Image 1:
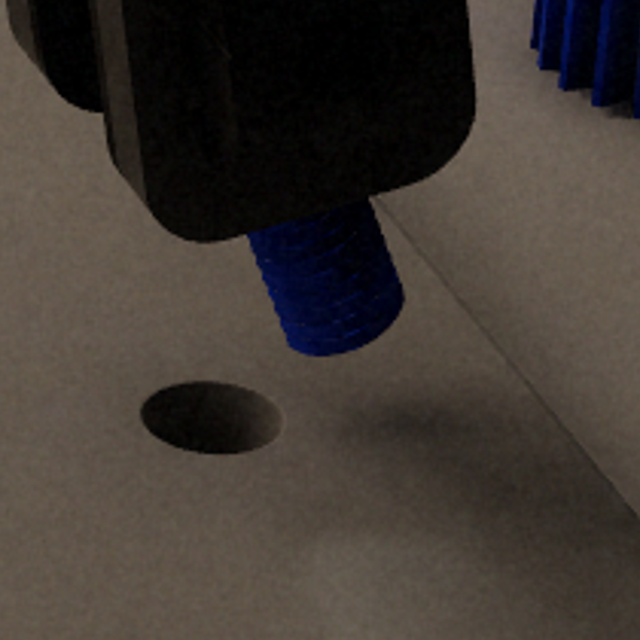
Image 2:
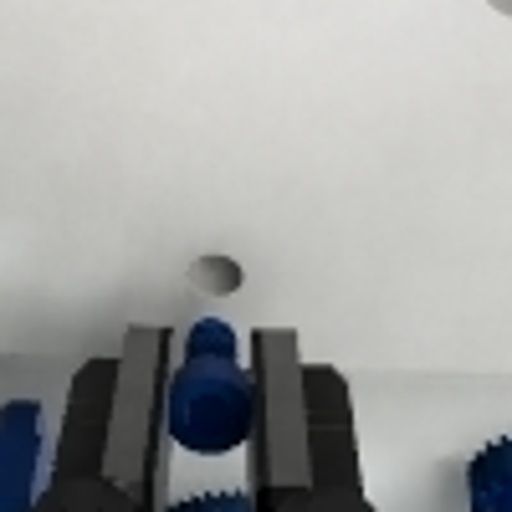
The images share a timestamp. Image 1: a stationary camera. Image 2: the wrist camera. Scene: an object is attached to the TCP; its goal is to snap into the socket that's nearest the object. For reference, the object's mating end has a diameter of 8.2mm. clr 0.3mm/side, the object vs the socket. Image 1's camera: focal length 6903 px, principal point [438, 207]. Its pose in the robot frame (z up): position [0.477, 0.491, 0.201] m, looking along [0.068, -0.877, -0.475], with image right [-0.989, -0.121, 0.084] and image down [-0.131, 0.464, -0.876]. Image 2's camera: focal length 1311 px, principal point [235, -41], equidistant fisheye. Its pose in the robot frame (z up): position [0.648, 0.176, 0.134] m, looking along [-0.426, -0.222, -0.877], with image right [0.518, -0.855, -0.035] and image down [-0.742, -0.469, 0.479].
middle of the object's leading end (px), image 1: [345, 316]
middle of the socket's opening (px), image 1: [212, 416]
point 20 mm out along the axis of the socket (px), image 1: [234, 142]
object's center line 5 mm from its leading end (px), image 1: [322, 256]
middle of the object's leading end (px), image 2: [212, 341]
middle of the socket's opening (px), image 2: [214, 276]
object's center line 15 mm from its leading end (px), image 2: [210, 379]
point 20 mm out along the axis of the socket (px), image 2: [208, 365]
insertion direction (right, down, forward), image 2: [0.04, -0.48, 0.88]
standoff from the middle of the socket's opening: 6.1 mm
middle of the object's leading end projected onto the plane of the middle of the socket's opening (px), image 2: [213, 314]
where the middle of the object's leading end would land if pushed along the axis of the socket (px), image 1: [338, 398]

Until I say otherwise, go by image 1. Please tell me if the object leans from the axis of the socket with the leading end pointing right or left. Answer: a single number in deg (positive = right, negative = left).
21.1

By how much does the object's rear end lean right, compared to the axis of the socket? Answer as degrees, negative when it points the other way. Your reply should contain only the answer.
-21.1

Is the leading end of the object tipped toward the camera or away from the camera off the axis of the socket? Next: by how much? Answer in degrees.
away, 7.9°

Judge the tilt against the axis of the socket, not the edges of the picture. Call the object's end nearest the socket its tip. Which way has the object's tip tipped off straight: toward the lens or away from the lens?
Away from the lens, by 7.9°.

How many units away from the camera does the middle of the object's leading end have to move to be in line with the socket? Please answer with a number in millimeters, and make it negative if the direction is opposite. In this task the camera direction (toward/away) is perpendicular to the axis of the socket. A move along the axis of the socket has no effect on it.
-3.6

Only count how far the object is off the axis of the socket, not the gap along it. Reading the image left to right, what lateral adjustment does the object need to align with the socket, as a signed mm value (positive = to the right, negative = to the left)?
-8.0 mm

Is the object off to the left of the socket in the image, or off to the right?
It's off to the right.
